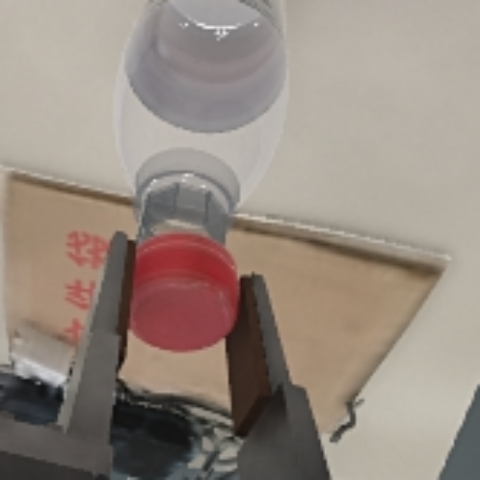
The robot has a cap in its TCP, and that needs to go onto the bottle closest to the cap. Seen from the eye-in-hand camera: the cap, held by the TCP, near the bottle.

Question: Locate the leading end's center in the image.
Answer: (182, 272)

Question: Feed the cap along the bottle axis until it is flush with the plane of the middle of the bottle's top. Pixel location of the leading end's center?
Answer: (184, 258)

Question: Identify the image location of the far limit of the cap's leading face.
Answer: (177, 308)

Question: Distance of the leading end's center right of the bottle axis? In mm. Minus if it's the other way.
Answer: 2

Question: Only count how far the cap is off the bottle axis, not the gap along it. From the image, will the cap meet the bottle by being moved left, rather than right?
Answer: Yes

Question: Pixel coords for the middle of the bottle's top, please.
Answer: (178, 248)

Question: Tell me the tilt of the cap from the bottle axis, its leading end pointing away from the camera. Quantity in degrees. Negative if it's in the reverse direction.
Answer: 5

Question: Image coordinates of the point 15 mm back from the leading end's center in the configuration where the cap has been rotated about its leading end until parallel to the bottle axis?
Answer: (176, 313)

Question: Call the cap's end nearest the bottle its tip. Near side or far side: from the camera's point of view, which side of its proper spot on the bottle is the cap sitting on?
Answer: Far side

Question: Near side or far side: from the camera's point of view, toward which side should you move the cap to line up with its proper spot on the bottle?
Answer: Near side

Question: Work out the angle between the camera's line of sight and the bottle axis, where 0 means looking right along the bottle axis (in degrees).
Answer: 47°
